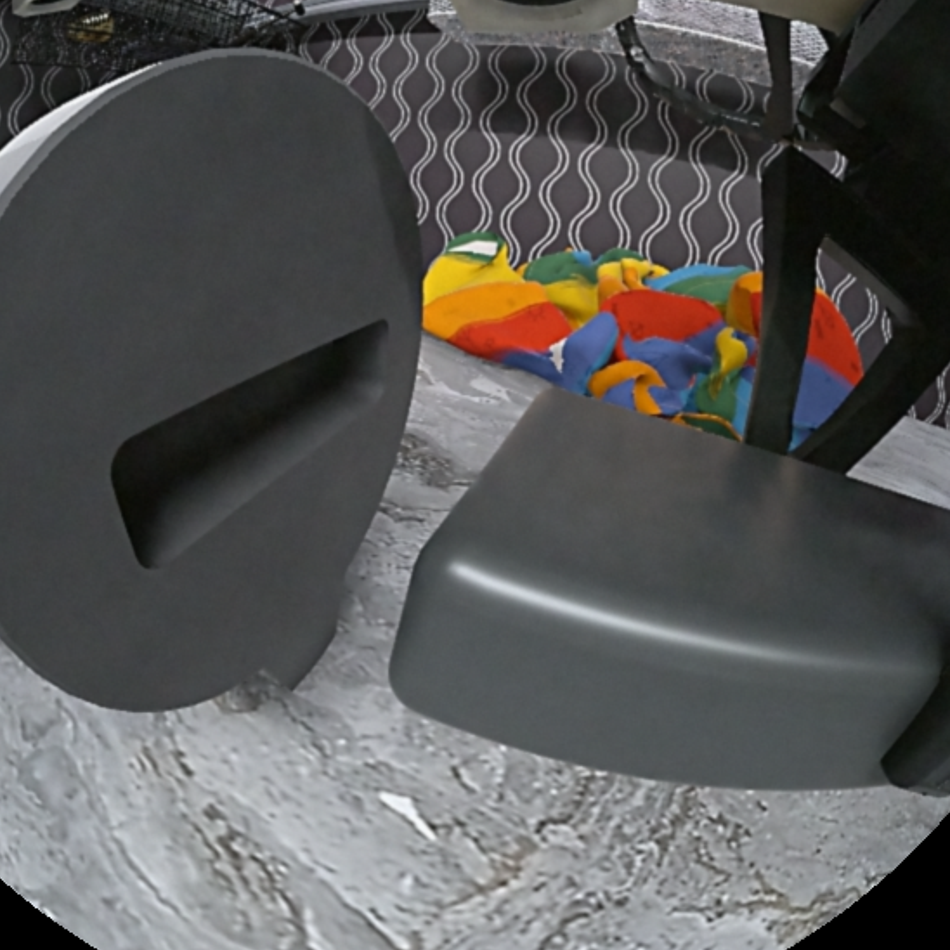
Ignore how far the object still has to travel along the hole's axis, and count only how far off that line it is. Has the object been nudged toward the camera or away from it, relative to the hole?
Toward it
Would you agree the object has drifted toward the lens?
Yes
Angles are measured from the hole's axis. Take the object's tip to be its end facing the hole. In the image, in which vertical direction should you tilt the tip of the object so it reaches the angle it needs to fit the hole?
Down
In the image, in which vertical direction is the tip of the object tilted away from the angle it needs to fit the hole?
Up
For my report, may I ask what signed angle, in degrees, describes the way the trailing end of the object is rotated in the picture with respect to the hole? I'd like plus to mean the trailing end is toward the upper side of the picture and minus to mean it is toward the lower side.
-3°
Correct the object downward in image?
No
